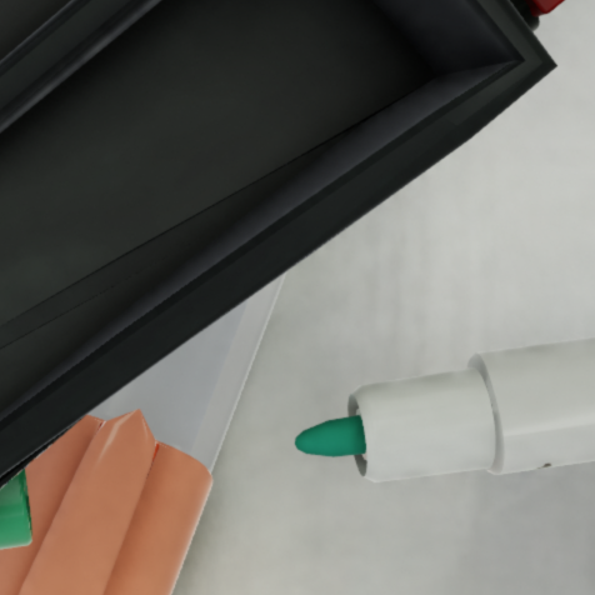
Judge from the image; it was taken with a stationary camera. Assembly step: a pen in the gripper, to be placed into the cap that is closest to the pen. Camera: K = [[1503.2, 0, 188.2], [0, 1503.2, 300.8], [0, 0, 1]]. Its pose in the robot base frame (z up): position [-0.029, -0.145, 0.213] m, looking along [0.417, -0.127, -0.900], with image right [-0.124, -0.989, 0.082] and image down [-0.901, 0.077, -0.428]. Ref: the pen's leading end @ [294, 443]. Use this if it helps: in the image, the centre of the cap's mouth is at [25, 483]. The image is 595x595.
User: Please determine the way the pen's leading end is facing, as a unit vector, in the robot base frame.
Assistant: [-0.03, 1.00, -0.07]
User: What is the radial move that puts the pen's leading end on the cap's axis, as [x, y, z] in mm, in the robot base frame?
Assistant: [-0.1, 0.0, 0.1]
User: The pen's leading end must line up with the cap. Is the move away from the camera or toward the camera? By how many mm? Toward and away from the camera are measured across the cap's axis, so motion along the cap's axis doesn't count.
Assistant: Can't tell exactly from this view: somewhere between 10.0 mm toward and 8.0 mm away. I'd look again from closer, or from another side.
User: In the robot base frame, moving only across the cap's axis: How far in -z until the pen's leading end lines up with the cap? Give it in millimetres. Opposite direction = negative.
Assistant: -0.1
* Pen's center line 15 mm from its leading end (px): [448, 422]
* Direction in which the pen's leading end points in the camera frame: [-0.99, 0.13, -0.08]
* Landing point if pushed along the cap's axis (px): [25, 482]
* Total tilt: 1°
